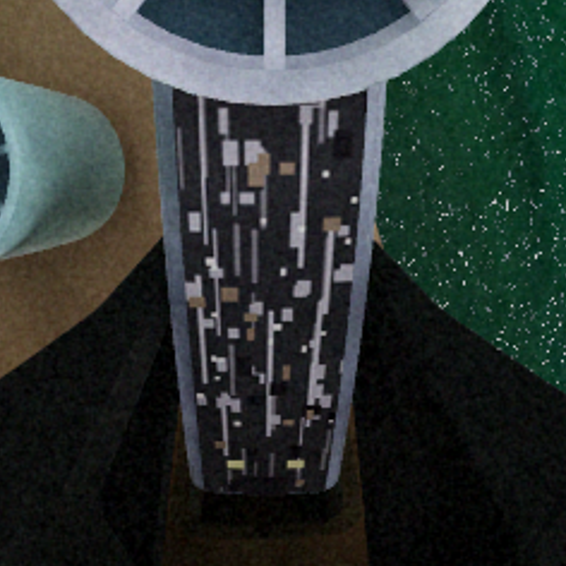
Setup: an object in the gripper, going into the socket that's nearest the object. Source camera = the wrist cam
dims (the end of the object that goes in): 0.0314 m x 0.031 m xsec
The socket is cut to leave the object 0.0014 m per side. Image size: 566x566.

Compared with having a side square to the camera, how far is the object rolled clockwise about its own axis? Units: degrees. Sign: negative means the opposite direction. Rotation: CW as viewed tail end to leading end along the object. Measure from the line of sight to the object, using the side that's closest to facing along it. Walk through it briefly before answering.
Across its leading end, its midline runs from (194, 438) to (334, 438)
Square to the camera, that would run from (194, 437) to (334, 439)
So it's rolled about 1° counterclockwise
Answer: -1
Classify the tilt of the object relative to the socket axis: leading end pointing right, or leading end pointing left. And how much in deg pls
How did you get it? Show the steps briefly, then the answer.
Leading end at (264, 440)
50 mm back along its center line: (267, 264)
If it were straight, that would be at (264, 253)
The difference has a component of 2.3 px right
At about 5.71 px/mm, that's 2.3 / 5.71 = 0.4 mm
Its tail end leans asin(0.4 / 50) = 0° that way
Answer: 0 deg
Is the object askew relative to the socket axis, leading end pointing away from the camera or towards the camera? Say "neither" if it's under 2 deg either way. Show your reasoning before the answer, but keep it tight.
If it were straight, the object would be seen about 41° from end-on
It's seen about 37° from end-on
Its tail end leans 41 - 37 = 4° towards the camera, so its leading end points away from the camera
Answer: Away
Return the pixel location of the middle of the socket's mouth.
(265, 468)
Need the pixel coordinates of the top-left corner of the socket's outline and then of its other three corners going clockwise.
(197, 418), (331, 416), (347, 521), (185, 524)
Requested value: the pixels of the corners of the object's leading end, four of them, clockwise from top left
(199, 390), (328, 389), (341, 493), (187, 494)
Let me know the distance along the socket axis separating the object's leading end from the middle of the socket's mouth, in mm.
10.7 mm
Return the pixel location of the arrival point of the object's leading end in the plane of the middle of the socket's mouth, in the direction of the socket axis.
(264, 468)
